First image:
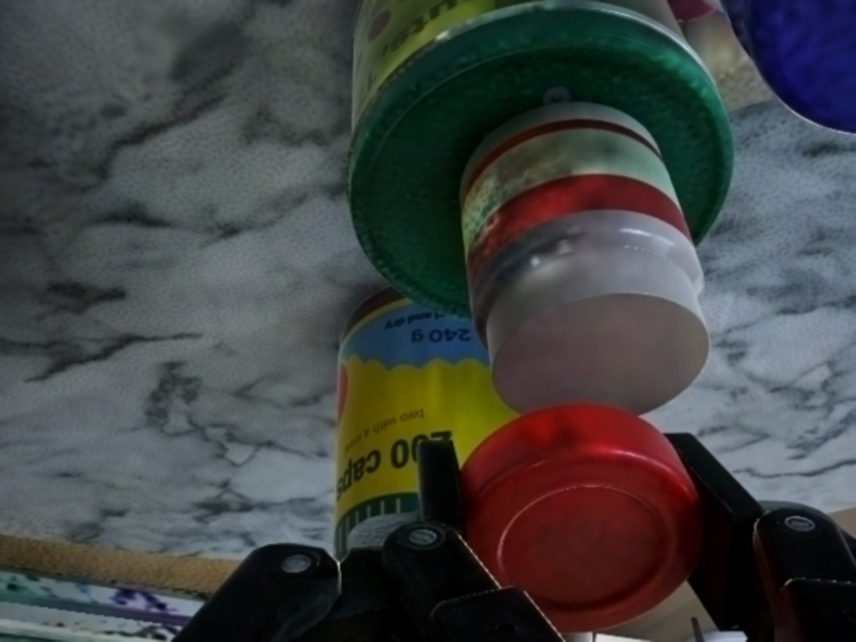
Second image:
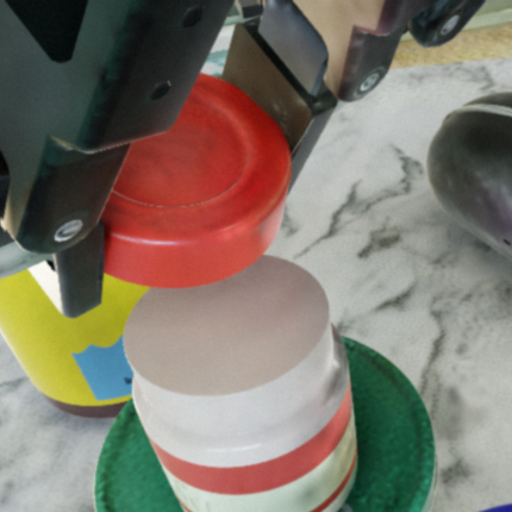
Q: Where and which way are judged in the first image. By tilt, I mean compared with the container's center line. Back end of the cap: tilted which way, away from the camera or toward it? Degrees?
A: Toward the camera, 20°
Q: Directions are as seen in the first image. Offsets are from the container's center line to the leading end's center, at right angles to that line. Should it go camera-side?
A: Yes.
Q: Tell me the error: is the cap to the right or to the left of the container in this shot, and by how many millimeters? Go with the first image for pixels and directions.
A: To the left, 10.7 millimeters
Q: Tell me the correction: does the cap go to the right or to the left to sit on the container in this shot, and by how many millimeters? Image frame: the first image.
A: To the right, 10.7 millimeters
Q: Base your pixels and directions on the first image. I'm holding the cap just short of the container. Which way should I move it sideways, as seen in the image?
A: Right.
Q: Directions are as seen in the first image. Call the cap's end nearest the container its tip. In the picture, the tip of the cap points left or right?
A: left
